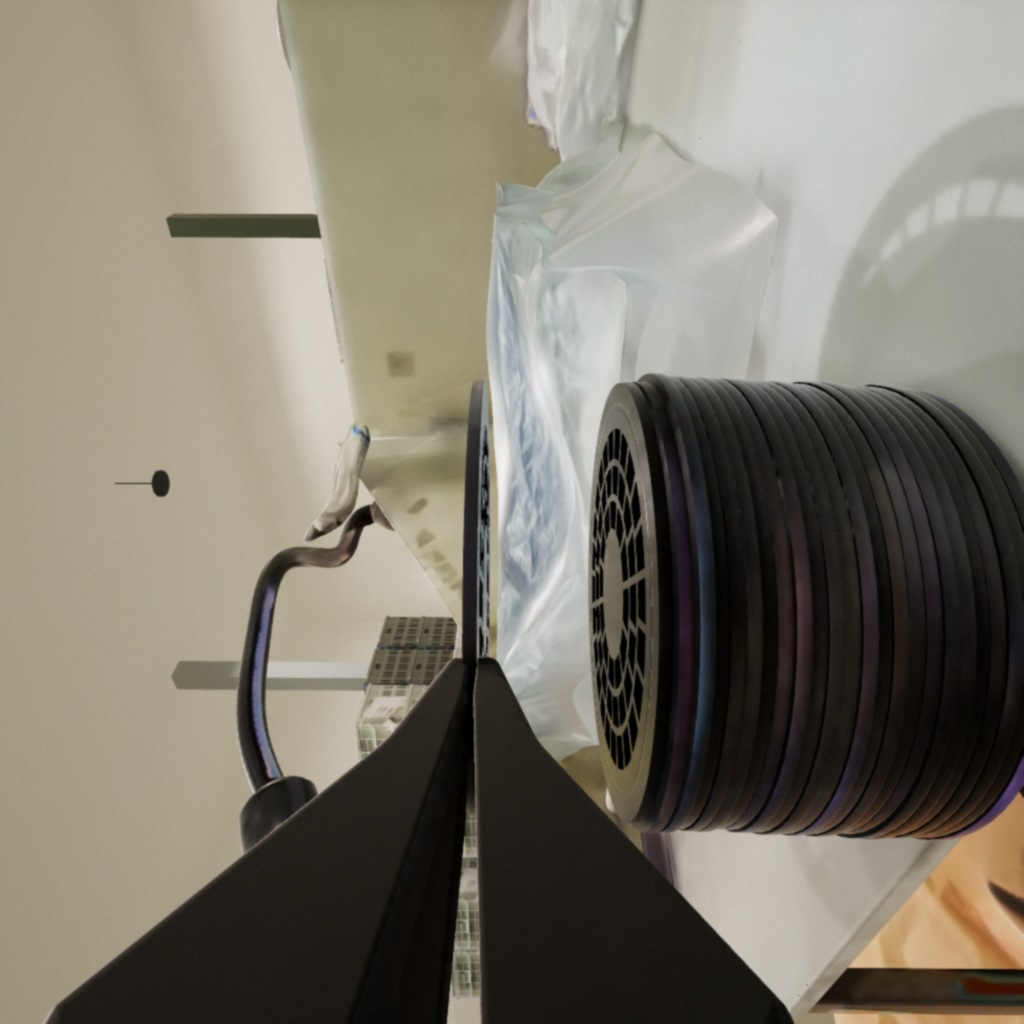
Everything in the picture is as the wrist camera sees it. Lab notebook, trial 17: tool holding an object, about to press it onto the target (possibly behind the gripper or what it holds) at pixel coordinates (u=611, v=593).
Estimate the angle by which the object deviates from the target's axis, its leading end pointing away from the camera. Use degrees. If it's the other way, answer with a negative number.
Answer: 1

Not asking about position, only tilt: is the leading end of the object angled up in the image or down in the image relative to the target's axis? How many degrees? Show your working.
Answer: Leading end at [485, 589]
10 mm back along its center line: [444, 588]
If it were straight, that would be at [444, 588]
The difference has a component of 0.1 px down in the image
At about 4.15 px/mm, that's 0.1 / 4.15 = 0.0 mm
Its rear end leans asin(0.0 / 10) = 0° that way
So: 0°
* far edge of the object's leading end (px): [489, 589]
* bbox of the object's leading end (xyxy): [476, 379, 489, 816]
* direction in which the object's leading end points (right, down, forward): [1.00, 0.00, 0.01]

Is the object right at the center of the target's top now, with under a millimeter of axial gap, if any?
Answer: no
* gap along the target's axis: 30.6 mm
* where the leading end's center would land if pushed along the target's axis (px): [611, 589]
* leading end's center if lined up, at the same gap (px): [485, 592]
